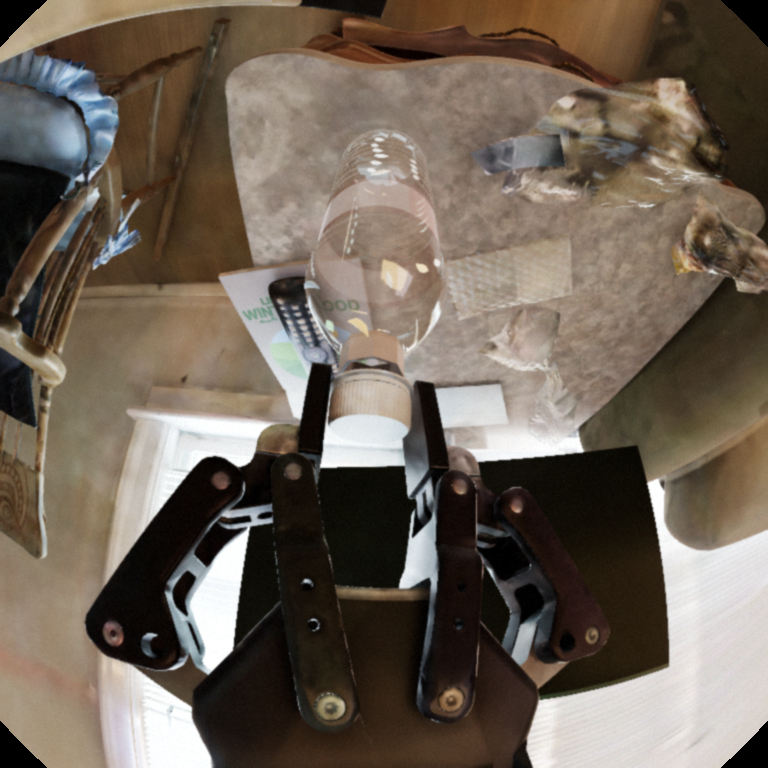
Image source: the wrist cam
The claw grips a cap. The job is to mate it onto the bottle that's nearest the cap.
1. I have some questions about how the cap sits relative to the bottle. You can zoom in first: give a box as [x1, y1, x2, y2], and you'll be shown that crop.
[300, 330, 440, 470]
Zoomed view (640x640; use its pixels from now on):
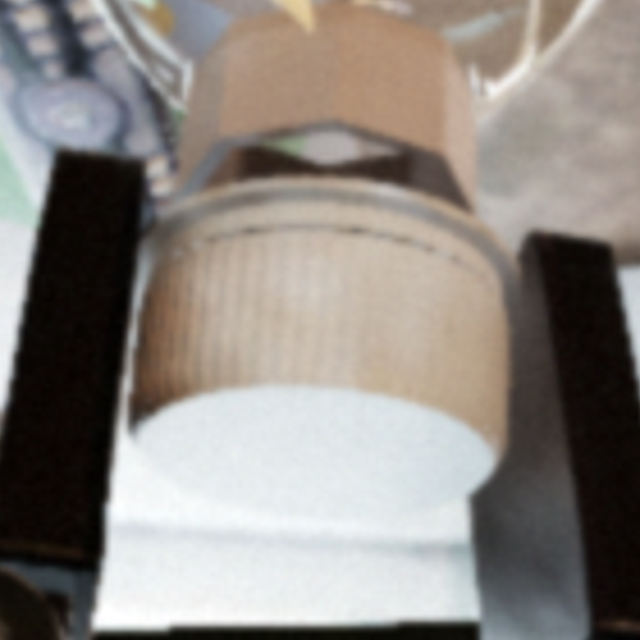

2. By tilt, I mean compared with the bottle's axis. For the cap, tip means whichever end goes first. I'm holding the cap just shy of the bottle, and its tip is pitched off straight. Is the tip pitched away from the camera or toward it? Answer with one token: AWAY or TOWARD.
TOWARD

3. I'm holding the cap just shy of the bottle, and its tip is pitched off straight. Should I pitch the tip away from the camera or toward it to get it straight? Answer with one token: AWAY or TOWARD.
AWAY

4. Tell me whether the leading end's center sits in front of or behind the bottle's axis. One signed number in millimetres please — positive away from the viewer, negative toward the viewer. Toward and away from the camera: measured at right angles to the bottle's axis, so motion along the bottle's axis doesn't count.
0
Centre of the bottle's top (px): (325, 208)
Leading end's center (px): (326, 275)
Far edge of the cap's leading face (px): (321, 357)
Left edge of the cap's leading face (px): (133, 263)
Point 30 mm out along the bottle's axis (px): (307, 558)
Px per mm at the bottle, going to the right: 12.4
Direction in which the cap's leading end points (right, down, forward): [0.04, -0.87, 0.49]
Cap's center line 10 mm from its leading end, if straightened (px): (320, 388)
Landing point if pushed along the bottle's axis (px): (329, 208)
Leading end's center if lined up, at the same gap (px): (321, 275)
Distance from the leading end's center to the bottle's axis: 0 mm
